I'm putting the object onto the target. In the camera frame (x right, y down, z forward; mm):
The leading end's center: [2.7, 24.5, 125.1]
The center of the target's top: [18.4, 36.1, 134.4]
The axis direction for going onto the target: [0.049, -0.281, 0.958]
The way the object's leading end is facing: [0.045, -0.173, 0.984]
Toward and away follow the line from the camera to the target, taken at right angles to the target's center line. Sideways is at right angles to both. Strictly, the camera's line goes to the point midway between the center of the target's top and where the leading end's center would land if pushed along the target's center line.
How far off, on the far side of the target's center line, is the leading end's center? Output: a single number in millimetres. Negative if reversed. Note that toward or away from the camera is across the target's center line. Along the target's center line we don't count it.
-15
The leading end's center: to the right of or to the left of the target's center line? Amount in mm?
14 mm left
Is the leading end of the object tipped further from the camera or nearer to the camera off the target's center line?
further
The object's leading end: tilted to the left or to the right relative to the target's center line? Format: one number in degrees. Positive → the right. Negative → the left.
-1
